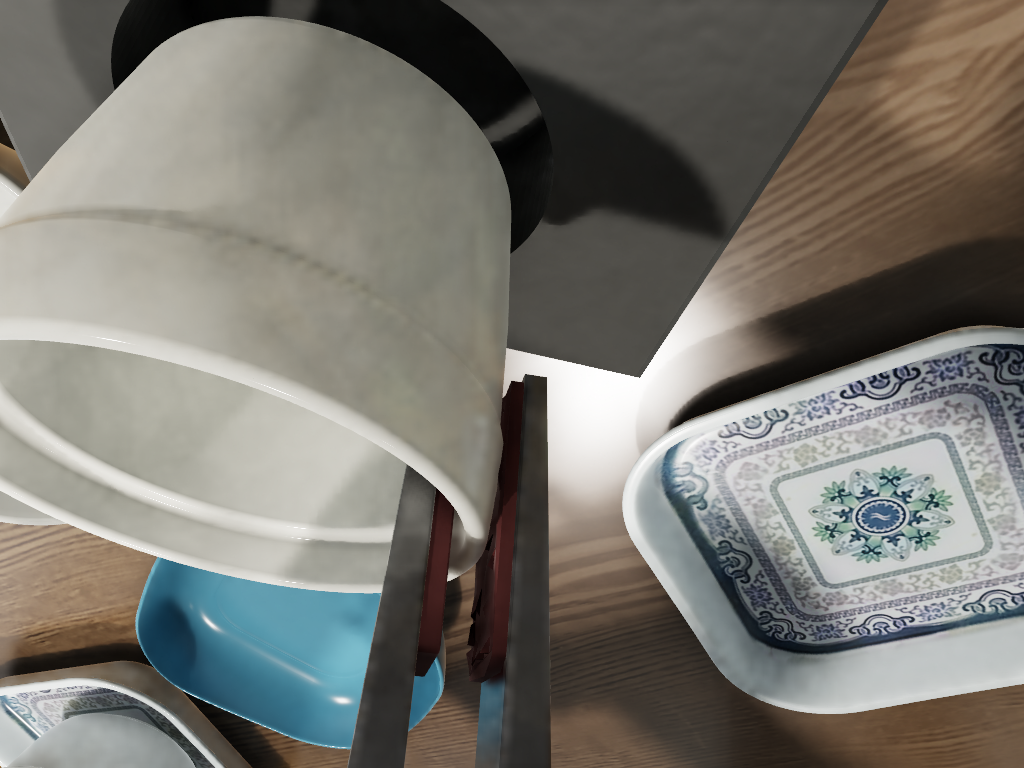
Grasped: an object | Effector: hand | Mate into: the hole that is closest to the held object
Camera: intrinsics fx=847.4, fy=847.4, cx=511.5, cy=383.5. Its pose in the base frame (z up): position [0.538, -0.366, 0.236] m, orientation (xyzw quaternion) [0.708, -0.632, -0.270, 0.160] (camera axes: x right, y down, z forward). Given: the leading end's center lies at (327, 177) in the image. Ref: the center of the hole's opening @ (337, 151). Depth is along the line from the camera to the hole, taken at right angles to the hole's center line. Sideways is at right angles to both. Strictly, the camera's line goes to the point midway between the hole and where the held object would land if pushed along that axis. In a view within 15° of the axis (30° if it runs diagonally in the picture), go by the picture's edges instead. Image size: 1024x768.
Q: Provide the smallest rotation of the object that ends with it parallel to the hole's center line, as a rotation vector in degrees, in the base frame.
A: [1, -1, 0]

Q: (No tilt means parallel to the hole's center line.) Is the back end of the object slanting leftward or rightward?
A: It slants leftward.

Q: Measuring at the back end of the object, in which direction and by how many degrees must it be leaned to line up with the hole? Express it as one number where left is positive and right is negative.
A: -2°

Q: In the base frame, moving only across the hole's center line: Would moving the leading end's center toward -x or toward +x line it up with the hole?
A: +x

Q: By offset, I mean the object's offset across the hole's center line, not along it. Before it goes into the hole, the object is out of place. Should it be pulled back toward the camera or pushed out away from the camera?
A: Pulled back

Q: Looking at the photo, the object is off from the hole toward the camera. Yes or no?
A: No

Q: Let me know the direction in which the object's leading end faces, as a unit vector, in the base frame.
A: [0.39, 0.02, -0.92]

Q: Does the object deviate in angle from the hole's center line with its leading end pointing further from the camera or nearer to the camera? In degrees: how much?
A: 1 degree further

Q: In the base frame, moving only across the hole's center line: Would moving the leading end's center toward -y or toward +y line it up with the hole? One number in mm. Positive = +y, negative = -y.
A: -1.9

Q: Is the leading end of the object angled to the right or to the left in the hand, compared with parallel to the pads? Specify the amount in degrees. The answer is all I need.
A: 6 degrees right

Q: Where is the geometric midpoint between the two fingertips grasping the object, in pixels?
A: (476, 404)

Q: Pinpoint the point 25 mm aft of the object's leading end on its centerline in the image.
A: (287, 280)

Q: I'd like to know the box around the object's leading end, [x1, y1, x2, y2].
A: [139, 10, 509, 292]

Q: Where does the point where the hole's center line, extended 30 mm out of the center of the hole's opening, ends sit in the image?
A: (293, 280)

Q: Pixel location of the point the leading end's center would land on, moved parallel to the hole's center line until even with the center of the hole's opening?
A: (331, 165)
